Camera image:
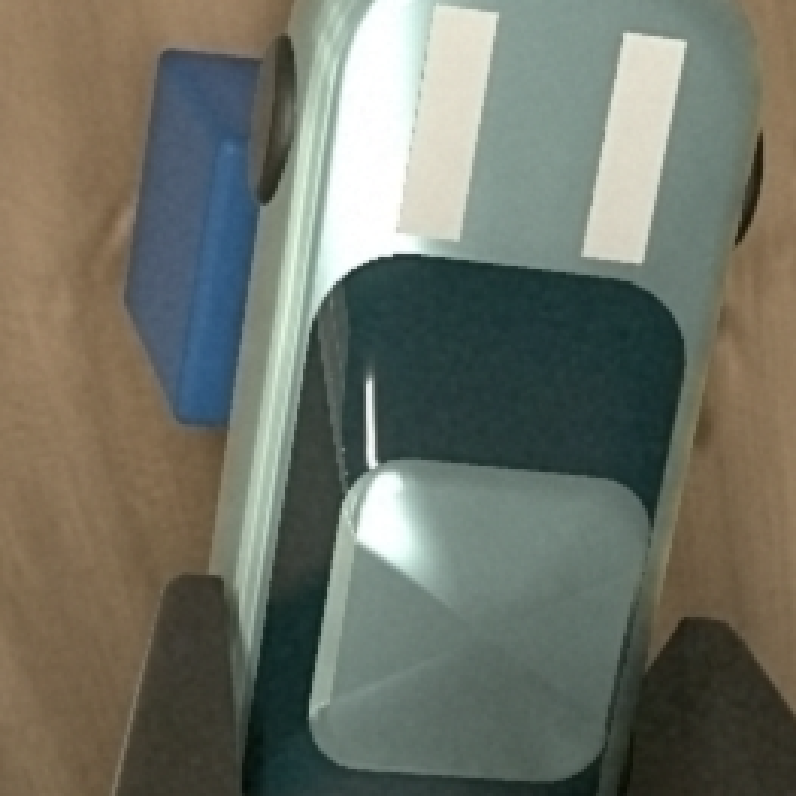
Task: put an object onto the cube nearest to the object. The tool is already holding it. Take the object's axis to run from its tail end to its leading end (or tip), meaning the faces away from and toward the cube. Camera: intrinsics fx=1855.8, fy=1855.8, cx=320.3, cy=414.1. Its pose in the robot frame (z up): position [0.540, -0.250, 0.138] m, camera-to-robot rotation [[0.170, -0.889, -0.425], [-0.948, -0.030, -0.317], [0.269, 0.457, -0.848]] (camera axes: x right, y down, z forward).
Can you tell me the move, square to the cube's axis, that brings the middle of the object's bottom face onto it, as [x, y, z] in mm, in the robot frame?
[0.2, -0.1, 0.0]
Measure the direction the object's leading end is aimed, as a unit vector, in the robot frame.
[-0.18, -0.15, -0.97]
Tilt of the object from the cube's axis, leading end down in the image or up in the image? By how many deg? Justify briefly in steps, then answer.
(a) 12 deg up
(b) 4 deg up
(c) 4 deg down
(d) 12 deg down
Leading end at (432, 429)
20 mm back along its center line: (500, 523)
If it were straight, that would be at (535, 577)
The difference has a component of 55.5 px up in the image
At about 13.65 px/mm, that's 55.5 / 13.65 = 4.1 mm
Its tail end leans asin(4.1 / 20) = 12° that way, so its leading end points down in the image
Answer: d
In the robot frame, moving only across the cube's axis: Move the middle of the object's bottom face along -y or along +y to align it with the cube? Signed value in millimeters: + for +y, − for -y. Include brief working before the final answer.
Move right ≈ 0.1 mm, along [0.18, -0.98, 0.00]
Move down in the image ≈ -0.2 mm, along [-0.98, -0.18, 0.00]
y: 0.1 × -0.98 + -0.2 × -0.18 = -0.1 mm
Answer: -0.1
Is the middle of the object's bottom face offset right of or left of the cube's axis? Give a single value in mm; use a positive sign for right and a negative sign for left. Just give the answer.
-0.1
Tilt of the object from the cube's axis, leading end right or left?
Right
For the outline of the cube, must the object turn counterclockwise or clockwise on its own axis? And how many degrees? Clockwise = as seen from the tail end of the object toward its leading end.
1 deg counterclockwise
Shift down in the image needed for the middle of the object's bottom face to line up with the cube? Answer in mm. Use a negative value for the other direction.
-0.2
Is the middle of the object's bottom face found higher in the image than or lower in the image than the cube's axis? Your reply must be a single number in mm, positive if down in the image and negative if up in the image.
0.2
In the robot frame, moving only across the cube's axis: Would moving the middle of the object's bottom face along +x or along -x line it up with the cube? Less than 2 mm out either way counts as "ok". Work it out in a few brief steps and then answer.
Move right ≈ 0.1 mm, along [0.18, -0.98, 0.00]
Move down in the image ≈ -0.2 mm, along [-0.98, -0.18, 0.00]
x: 0.1 × 0.18 + -0.2 × -0.98 = 0.2 mm
Answer: ok
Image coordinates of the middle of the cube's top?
(345, 299)
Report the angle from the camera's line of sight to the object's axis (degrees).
21
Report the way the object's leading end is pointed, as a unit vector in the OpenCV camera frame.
[-0.15, -0.28, 0.95]
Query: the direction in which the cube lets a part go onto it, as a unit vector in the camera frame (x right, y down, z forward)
[-0.27, -0.46, 0.85]
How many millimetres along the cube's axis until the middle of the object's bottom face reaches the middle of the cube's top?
22.7 mm
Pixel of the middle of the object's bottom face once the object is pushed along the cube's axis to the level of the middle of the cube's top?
(344, 301)
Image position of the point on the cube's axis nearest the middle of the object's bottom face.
(434, 427)
